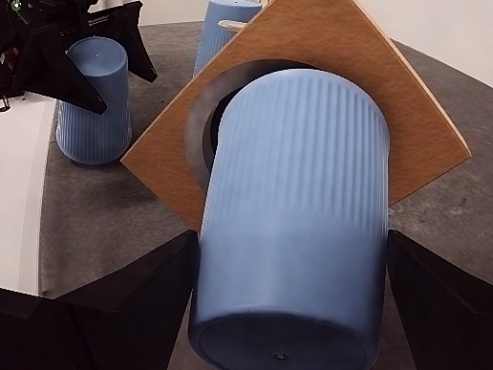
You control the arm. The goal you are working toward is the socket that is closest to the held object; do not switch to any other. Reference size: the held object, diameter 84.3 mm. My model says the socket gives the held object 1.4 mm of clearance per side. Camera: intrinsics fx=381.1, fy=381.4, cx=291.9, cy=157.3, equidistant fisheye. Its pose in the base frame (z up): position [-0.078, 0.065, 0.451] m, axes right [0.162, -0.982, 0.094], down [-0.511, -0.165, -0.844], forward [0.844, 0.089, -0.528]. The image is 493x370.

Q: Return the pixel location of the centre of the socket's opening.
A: (279, 158)
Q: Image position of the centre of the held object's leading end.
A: (303, 147)
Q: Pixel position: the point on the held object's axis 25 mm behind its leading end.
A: (299, 180)
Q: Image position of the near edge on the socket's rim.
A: (302, 85)
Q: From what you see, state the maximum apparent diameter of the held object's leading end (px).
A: 171 px
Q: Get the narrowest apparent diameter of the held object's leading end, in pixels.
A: 140 px
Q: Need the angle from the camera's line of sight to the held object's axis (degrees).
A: 35°
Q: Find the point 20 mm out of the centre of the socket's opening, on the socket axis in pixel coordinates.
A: (271, 179)
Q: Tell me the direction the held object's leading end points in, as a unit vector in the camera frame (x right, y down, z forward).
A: [0.08, -0.59, 0.80]
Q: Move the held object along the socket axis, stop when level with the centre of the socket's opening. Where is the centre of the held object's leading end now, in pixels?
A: (305, 139)
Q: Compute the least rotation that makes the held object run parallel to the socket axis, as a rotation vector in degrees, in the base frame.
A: [0, 5, -5]
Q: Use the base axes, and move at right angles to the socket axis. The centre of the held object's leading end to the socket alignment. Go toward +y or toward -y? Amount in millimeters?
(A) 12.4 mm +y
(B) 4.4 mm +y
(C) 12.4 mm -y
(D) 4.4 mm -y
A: A
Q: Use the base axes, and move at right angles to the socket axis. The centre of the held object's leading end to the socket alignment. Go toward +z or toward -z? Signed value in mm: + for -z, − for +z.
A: 13.9
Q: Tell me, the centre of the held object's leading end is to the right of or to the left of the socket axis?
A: right
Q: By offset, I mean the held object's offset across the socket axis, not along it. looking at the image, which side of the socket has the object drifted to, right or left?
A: right
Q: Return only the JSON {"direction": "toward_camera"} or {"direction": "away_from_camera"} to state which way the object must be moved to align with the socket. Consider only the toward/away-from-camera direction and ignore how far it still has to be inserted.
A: {"direction": "away_from_camera"}
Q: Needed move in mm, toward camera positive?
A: -15.9 mm
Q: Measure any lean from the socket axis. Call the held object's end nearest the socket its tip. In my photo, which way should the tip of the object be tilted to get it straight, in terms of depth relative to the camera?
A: Away from the camera
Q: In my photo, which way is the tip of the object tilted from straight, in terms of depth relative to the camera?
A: Toward the camera
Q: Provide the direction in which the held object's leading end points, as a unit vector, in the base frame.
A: [0.99, 0.09, 0.09]
